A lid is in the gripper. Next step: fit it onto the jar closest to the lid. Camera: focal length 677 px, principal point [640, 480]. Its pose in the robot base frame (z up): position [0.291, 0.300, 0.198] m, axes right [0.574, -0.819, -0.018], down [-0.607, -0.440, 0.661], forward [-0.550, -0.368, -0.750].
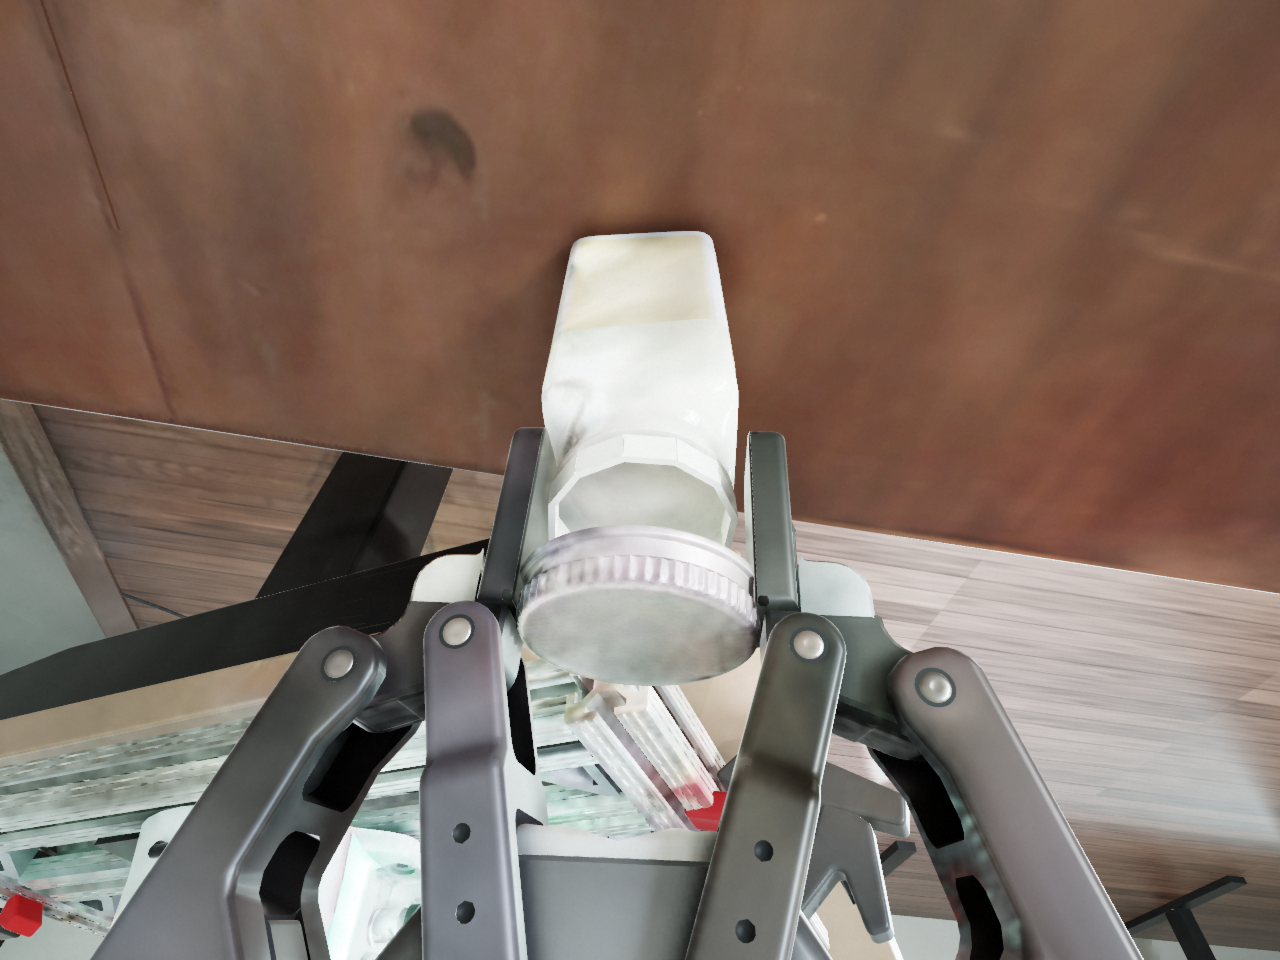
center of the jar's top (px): [641, 529]
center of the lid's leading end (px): [639, 590]
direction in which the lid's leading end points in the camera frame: [0.05, -0.79, 0.61]
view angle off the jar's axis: 46°
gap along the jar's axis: 15.5 mm
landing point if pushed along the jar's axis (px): [641, 530]

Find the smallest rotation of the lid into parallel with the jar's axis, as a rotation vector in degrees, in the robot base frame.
[-5, 10, 0]

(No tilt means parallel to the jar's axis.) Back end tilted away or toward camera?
away

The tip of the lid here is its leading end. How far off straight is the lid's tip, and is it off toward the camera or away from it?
11°, toward the camera

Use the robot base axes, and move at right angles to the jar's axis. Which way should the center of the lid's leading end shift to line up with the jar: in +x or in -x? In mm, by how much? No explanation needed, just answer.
+x, 0.1 mm

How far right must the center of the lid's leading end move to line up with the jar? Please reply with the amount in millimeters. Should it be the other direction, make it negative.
0.1

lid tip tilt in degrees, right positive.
2

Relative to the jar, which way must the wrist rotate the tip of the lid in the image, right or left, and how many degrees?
Left, 2 degrees
